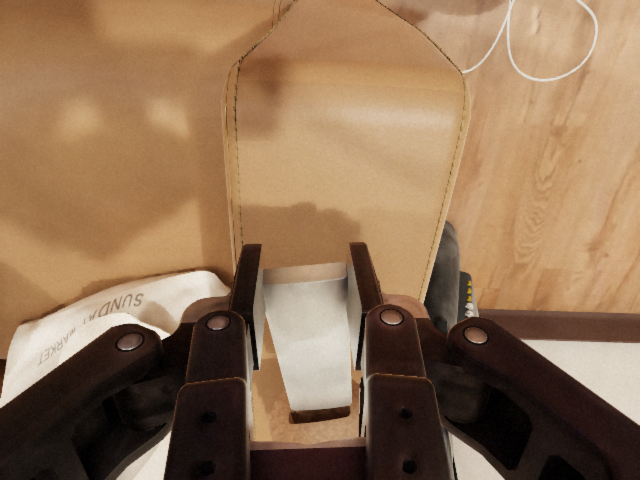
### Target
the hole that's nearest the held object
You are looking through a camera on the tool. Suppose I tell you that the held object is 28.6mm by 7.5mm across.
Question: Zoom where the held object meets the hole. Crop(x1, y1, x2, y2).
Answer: crop(160, 190, 450, 480)
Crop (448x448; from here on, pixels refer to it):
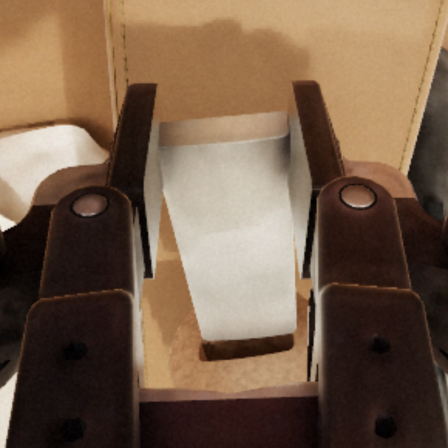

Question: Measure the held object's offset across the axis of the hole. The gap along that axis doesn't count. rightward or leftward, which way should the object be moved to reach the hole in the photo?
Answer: leftward

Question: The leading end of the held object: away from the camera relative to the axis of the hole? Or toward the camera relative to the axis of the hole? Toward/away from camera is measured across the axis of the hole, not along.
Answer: away

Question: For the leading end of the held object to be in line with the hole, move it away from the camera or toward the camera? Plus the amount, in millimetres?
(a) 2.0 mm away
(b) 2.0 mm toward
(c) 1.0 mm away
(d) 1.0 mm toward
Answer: b

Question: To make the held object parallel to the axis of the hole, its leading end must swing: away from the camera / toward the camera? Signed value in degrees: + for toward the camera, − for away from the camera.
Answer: 13

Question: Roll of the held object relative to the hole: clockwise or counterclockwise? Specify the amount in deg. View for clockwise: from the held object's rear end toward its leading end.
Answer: 1° counterclockwise

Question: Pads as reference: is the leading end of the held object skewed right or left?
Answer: right

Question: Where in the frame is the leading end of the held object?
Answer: (248, 327)

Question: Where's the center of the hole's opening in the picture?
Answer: (246, 345)

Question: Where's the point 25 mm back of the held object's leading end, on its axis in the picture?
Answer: (242, 286)

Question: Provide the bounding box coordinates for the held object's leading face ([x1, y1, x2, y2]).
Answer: [201, 311, 296, 341]

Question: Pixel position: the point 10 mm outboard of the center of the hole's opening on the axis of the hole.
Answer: (239, 324)

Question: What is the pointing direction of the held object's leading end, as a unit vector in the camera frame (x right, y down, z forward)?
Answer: [0.07, 0.72, 0.69]

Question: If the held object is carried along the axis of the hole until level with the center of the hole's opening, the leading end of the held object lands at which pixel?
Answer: (251, 336)

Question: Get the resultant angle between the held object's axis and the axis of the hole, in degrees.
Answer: 13

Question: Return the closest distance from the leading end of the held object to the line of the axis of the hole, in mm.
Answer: 3.2
